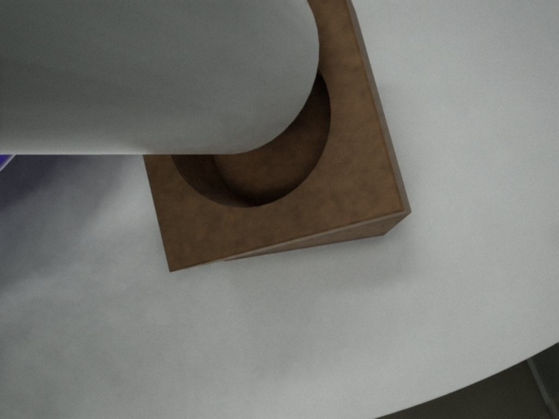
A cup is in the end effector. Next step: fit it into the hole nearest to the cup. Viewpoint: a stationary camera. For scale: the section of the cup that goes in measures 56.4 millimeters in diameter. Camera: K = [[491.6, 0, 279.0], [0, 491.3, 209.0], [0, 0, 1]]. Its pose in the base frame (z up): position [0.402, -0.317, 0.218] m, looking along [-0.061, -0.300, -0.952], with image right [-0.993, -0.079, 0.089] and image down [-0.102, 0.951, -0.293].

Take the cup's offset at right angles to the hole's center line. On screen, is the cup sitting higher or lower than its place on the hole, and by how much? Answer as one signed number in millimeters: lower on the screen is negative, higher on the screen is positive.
+11.6 mm
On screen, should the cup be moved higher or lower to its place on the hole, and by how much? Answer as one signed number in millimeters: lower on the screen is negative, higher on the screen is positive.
-11.6 mm
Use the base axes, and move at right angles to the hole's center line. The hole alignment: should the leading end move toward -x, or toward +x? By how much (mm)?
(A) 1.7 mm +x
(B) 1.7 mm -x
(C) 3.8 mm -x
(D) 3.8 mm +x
D
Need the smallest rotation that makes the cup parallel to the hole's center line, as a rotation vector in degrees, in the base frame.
[3, -4, 0]
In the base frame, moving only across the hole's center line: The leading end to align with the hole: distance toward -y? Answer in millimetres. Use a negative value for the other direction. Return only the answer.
-11.0
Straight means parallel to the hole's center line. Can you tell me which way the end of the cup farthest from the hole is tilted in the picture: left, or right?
Left
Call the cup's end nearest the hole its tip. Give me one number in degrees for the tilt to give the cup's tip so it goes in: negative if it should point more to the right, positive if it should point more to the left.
+5°
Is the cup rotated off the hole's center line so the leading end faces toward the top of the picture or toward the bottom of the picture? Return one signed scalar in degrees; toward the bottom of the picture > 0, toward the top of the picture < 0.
-3
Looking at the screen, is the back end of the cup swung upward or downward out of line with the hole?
downward
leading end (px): (228, 59)
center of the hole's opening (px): (243, 119)
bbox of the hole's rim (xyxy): [165, 31, 330, 207]
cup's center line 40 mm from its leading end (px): (133, 11)
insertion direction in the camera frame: [0.30, 0.01, 0.95]
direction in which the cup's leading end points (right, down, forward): [0.38, -0.04, 0.92]
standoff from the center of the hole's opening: 24.6 mm
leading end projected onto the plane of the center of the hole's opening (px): (259, 82)
